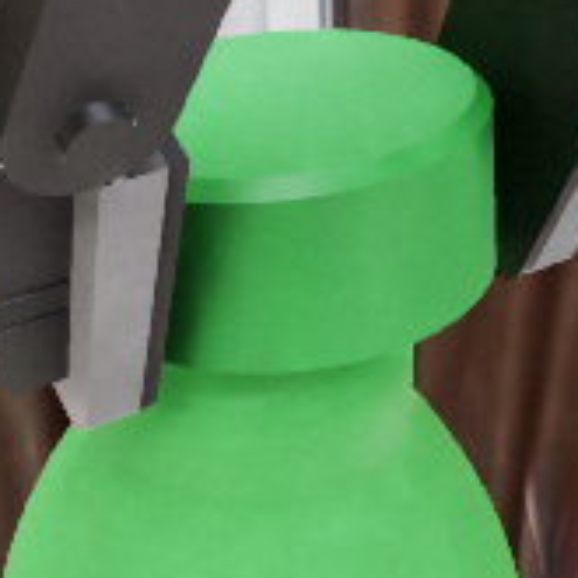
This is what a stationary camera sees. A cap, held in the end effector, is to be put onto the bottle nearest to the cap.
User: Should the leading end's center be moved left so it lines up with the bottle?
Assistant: Yes
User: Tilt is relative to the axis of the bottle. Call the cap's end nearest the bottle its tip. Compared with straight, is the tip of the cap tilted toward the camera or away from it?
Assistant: The tip is tilted 8° toward the camera.
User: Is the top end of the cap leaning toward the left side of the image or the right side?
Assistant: Left side
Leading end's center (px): [290, 266]
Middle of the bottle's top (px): [246, 299]
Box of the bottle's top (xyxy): [80, 208, 411, 407]
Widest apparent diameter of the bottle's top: 331 px
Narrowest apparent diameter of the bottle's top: 198 px
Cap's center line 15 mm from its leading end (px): [275, 121]
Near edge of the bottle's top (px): [247, 408]
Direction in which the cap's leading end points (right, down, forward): [0.07, 0.84, 0.54]
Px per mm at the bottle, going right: 10.0
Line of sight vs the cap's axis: 63°
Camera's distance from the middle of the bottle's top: 14.2 cm
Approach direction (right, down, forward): [-0.01, 0.75, 0.66]
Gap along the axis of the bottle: 4.5 mm
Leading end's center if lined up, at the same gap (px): [244, 262]
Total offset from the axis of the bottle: 4.6 mm
